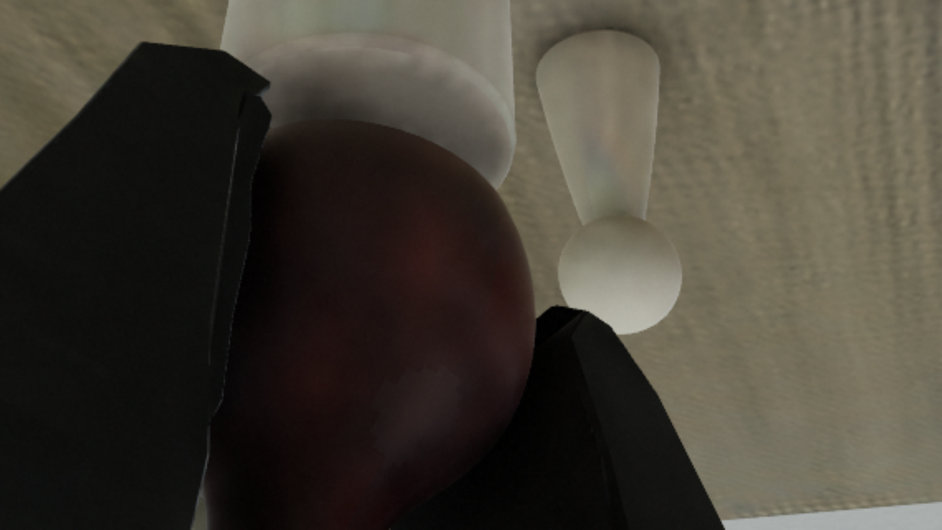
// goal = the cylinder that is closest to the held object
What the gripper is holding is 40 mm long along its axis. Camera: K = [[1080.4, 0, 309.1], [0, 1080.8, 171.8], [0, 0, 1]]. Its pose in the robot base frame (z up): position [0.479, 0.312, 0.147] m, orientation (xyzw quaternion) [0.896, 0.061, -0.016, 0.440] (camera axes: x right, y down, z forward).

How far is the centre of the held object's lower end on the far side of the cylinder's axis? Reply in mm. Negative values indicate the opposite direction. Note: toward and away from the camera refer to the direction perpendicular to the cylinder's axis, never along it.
0.1

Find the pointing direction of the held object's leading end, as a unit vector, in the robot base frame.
[0.14, -0.07, -0.99]

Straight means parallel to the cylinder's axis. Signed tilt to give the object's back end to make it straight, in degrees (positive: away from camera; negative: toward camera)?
+5°

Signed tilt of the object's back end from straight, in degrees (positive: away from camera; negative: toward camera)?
-5°

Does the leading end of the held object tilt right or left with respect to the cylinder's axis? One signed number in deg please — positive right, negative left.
8

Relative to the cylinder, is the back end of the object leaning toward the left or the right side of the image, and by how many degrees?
Toward the left side, 8 degrees

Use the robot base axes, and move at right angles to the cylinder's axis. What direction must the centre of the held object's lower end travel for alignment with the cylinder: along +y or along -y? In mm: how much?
0.1 mm +y

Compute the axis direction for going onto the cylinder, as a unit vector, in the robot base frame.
[0.00, 0.00, -1.00]

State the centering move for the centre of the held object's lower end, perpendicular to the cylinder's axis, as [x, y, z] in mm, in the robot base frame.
[-0.5, 0.1, 0.0]
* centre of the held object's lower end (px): [359, 232]
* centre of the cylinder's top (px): [359, 157]
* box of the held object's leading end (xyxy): [203, 113, 524, 328]
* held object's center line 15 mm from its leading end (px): [325, 372]
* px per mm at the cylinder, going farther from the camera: 6.6
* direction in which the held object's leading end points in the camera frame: [0.21, -0.72, 0.66]
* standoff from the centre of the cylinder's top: 8.5 mm
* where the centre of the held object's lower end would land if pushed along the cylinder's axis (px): [364, 158]
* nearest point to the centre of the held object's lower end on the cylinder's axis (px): [353, 230]
